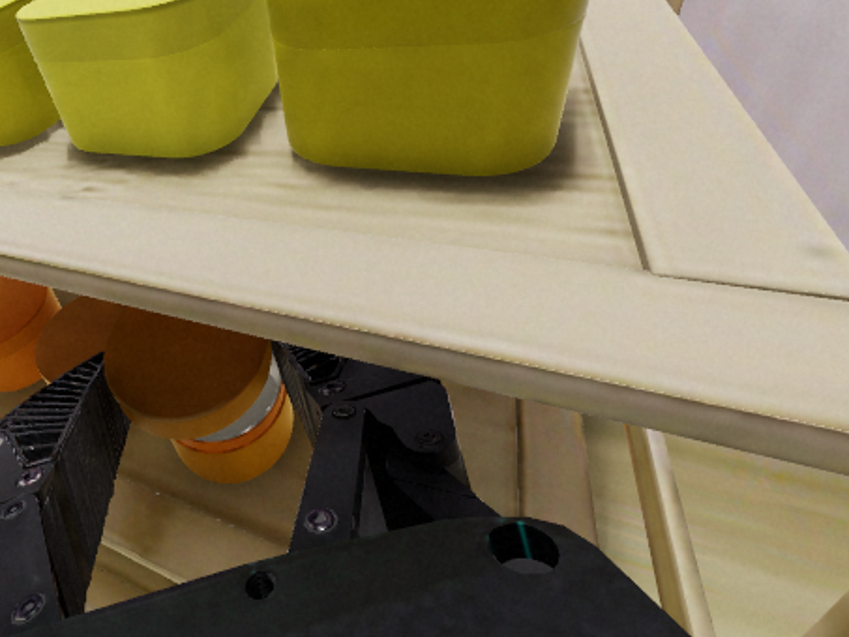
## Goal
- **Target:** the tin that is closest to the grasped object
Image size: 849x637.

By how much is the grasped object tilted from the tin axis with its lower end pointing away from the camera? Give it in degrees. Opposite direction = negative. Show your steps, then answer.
If it were straight, the grasped object would be seen about 39° from end-on
It's seen about 36° from end-on
Its top leans 39 - 36 = 3° toward the camera, so its lower end points away from the camera
Answer: 3
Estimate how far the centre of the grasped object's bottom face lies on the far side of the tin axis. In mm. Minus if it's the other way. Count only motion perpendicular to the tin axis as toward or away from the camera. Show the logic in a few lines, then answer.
Lower end at (191, 358), tin at (217, 376)
Gap along the axis ≈ 32.9 mm
Pushed straight on, it lands at (213, 414)
Its miss has a component of 33.0 px toward the camera
Scale that way ≈ 2.4 px/mm
Offset = 33.0 / 2.4 = 13.8 mm
Answer: -13.8
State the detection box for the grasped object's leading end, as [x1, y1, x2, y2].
[114, 295, 271, 440]
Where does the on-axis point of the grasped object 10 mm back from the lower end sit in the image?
(184, 339)
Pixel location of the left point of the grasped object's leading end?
(115, 390)
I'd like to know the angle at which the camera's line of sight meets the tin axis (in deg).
36 degrees
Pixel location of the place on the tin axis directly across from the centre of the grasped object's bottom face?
(197, 320)
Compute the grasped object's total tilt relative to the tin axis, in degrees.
2 degrees
